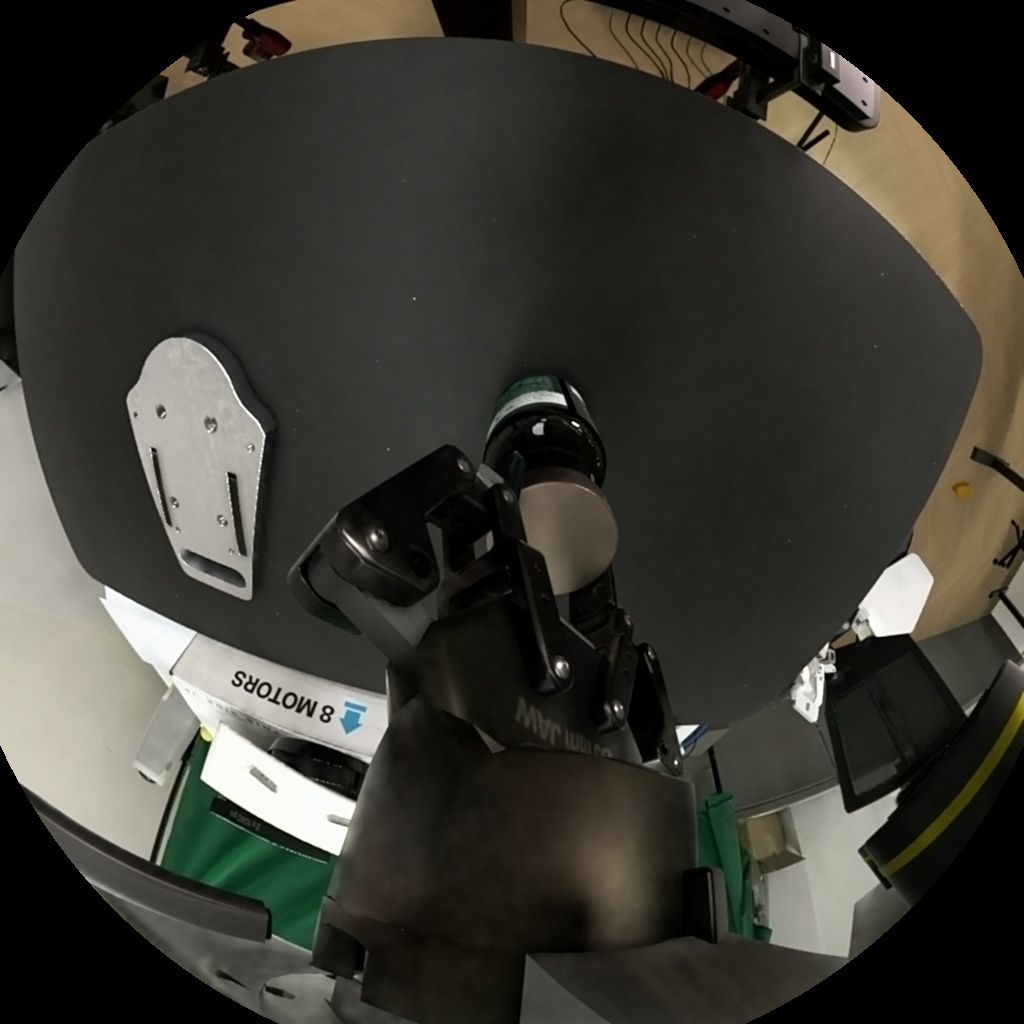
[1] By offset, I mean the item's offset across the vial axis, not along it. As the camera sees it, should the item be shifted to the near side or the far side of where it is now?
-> the near side

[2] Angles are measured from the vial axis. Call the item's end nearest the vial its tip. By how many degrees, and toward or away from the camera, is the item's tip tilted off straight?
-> 5 degrees, away from the camera.

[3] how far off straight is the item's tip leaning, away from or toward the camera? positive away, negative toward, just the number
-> +5°

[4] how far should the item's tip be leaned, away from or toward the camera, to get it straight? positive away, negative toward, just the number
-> -5°
